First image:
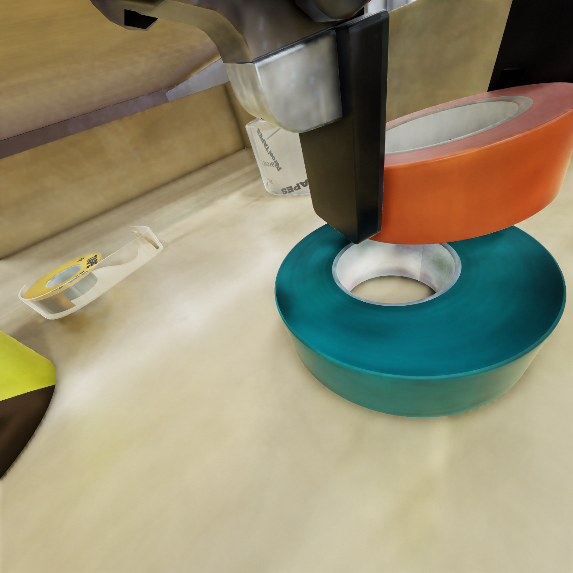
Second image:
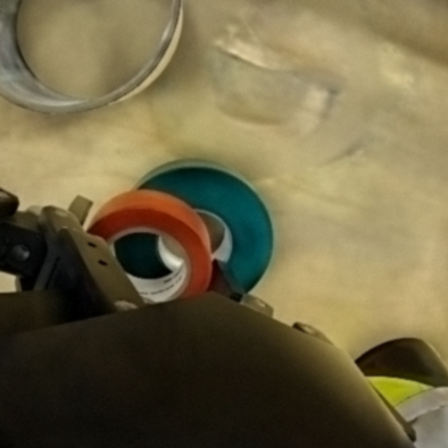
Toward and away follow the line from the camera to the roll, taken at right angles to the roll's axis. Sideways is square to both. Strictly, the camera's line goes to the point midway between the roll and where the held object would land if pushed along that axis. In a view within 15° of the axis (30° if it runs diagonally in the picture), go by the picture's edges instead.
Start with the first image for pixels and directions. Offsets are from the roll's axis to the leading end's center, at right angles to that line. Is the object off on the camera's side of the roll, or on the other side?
the other side
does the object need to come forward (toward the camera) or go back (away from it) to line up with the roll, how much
forward, 18 mm
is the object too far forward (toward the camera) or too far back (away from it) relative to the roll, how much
too far back, 18 mm
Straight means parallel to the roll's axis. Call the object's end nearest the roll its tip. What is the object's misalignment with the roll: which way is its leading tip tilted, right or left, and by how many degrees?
Right, 5 degrees
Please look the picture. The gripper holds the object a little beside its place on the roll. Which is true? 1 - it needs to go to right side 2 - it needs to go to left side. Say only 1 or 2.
2
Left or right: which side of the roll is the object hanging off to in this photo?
right
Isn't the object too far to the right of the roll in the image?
Yes
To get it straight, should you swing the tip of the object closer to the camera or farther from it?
farther
